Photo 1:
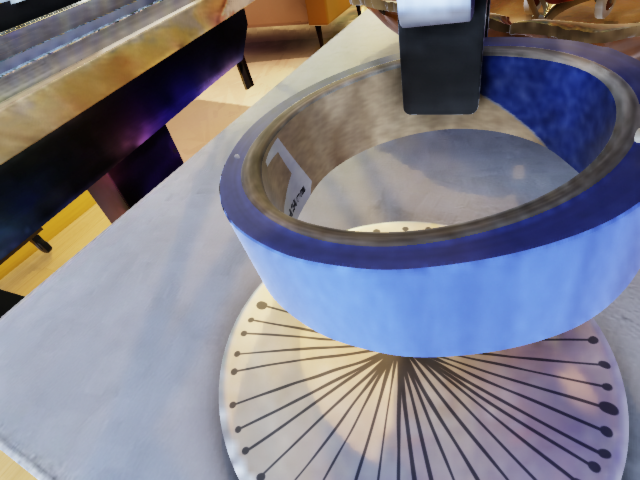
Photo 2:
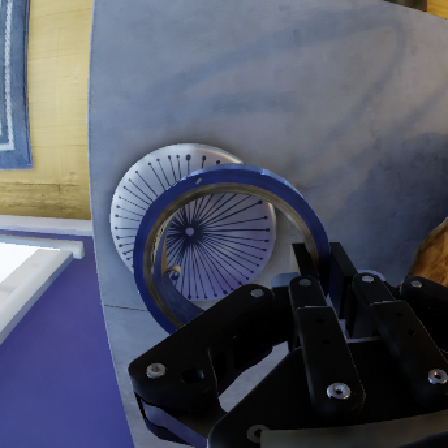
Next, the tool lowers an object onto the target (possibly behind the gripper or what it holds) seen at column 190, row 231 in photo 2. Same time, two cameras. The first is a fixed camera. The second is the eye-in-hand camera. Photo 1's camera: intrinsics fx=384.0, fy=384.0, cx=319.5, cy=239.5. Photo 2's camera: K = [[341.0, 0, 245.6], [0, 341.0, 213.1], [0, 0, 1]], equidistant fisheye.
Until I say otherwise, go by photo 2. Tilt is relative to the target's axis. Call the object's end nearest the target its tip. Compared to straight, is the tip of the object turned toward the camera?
No
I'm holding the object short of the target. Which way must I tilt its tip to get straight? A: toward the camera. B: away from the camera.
A
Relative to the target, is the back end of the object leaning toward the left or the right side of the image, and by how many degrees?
Toward the left side, 2.1 degrees
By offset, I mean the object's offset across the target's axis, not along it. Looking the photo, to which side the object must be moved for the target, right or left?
Left
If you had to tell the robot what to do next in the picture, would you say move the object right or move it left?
I'd say move it left.
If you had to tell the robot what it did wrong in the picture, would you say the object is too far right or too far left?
I'd say it's too far right.
